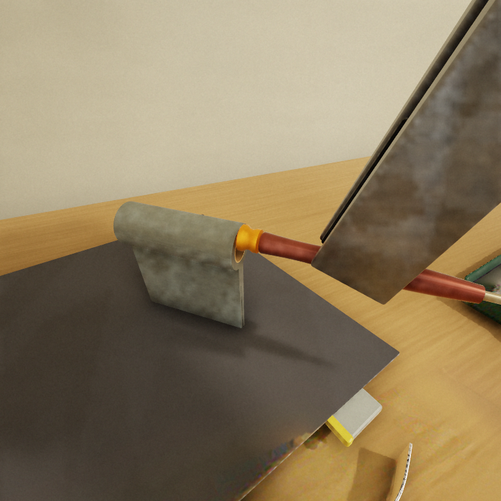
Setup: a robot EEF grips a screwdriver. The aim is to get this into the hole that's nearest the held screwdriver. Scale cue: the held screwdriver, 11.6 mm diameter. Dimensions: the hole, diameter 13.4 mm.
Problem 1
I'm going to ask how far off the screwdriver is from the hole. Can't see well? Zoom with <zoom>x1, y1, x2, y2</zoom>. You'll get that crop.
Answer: <zoom>200, 160, 330, 290</zoom>
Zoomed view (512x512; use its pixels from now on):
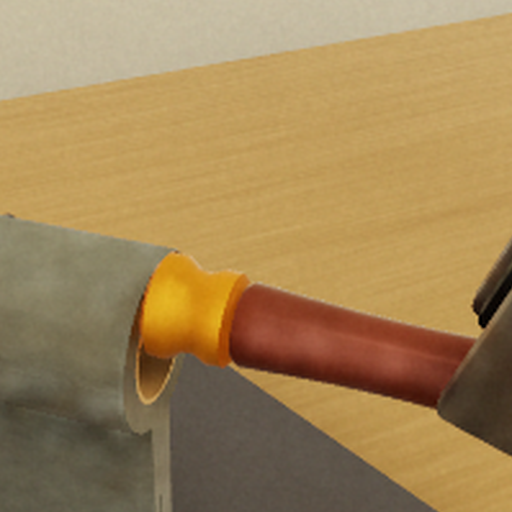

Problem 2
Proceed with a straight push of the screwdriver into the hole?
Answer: Not yet. Move the screwdriver 0.4 cm down in the image and 0.8 cm away from the camera. Then slide it straight in.

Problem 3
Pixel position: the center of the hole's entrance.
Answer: [160, 343]

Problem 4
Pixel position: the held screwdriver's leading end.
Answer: [157, 302]

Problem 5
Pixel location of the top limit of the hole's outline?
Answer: [172, 286]

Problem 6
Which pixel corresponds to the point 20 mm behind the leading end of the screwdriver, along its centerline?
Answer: [334, 345]

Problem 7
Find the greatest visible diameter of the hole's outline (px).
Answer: 115

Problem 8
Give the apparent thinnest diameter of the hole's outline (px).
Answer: 36

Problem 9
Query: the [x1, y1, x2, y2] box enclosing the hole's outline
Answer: [138, 286, 180, 399]

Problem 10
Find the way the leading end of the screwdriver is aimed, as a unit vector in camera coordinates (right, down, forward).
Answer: [-0.93, -0.23, 0.27]

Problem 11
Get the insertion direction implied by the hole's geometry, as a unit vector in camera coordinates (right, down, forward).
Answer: [-0.94, -0.21, 0.28]

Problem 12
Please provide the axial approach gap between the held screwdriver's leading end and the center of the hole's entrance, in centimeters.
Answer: 0.1

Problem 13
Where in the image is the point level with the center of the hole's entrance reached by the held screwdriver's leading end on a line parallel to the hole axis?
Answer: [146, 300]

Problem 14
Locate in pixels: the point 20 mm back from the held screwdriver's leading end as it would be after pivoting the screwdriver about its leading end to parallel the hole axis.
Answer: [335, 339]
